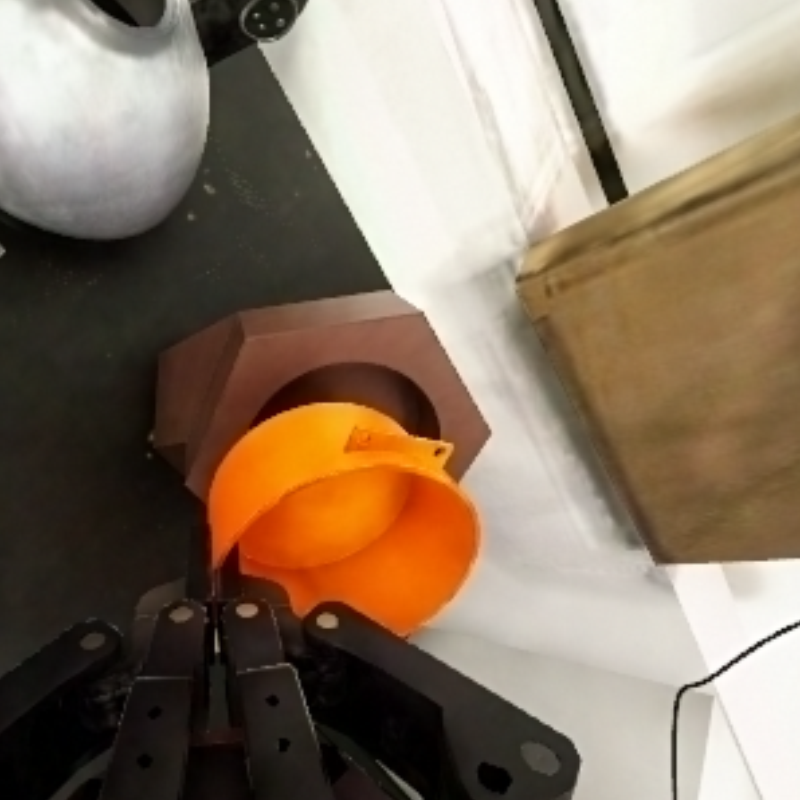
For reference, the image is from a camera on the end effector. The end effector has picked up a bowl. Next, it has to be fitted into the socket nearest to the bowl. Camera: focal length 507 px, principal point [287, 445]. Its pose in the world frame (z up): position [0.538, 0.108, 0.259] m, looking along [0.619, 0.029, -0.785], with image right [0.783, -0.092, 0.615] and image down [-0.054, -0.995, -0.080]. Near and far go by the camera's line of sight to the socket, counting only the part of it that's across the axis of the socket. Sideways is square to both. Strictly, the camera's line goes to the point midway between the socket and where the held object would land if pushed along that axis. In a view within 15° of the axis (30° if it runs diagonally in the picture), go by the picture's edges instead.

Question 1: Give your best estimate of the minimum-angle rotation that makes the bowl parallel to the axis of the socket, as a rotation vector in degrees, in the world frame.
[-3, -3, -4]

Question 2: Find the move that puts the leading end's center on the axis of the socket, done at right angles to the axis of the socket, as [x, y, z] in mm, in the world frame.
[16.1, -2.8, 7.7]

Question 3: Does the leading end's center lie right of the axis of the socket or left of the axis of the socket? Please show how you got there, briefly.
Leading end at [314, 492], socket at [343, 459]
Gap along the axis ≈ 26.6 mm
Pushed straight in, it lands at [301, 456]
Its miss has a component of 36.7 px left
Scale that way ≈ 2.38 px/mm
Offset = 36.7 / 2.38 = 15.4 mm
Final answer: Left

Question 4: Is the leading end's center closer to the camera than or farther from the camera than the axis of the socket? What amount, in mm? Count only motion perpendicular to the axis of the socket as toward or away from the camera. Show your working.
Leading end at [314, 492], socket at [343, 459]
Gap along the axis ≈ 26.6 mm
Pushed straight in, it lands at [301, 456]
Its miss has a component of 18.6 px closer to the camera
Scale that way ≈ 1.99 px/mm
Offset = 18.6 / 1.99 = 9.3 mm
Final answer: 9.3 mm closer

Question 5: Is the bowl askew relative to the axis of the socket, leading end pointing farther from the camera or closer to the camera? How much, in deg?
5° closer

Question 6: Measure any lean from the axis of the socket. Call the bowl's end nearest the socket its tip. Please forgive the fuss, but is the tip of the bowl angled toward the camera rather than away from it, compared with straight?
Yes

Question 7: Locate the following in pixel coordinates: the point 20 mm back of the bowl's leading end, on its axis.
[329, 528]

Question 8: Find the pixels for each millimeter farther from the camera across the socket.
2.0

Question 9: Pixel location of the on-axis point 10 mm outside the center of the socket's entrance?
[349, 471]

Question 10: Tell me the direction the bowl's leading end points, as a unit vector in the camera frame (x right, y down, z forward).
[-0.21, -0.55, 0.81]

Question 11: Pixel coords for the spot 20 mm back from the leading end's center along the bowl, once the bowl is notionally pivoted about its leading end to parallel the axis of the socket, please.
[326, 525]
